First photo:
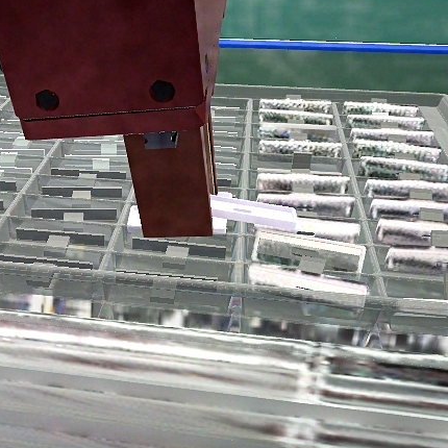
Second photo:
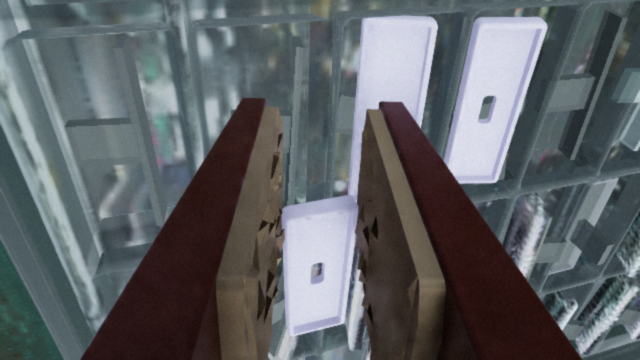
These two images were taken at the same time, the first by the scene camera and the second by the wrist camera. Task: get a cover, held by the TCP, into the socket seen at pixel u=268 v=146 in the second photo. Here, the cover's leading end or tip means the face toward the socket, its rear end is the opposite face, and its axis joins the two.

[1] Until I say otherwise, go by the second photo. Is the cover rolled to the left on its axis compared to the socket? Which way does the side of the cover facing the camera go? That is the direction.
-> Yes
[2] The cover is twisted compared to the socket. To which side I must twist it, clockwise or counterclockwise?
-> Clockwise
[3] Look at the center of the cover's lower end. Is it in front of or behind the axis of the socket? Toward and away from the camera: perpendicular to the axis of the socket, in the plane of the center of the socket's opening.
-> Behind
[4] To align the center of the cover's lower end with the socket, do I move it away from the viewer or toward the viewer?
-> Toward
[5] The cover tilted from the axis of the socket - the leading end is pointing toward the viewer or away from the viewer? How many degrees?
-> Toward, 6°
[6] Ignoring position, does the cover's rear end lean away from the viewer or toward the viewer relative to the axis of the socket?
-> Away
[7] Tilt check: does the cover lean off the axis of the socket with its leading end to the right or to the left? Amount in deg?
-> Right, 3°
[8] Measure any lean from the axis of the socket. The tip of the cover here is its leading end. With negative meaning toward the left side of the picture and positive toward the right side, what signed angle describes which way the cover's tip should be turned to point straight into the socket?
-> -3°
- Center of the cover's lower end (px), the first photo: [241, 214]
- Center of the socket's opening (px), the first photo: [176, 242]
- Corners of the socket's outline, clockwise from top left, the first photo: [122, 226], [237, 235], [235, 261], [112, 250]
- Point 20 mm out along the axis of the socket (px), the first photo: [179, 188]
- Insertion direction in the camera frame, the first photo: [0.01, 0.88, 0.47]
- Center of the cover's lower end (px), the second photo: [315, 266]
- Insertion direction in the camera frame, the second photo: [-0.30, -0.58, 0.76]
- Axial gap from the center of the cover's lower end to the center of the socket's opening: 9.9 mm
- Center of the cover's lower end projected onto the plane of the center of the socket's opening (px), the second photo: [301, 231]
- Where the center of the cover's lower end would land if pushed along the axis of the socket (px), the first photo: [238, 240]
